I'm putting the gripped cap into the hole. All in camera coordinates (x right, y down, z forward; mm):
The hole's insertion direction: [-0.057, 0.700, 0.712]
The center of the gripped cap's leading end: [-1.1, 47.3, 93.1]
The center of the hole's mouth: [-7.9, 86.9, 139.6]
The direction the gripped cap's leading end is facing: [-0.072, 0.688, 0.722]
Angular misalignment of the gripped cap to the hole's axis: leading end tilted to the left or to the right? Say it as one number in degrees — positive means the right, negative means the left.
-1
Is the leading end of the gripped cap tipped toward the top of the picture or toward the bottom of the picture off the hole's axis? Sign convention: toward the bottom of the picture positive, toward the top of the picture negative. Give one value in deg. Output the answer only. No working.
-1
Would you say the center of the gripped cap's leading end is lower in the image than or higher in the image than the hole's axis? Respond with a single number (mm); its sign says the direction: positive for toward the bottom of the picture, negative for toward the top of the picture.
4.3
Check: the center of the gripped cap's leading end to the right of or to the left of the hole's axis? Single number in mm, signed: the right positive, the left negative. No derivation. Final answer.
3.3
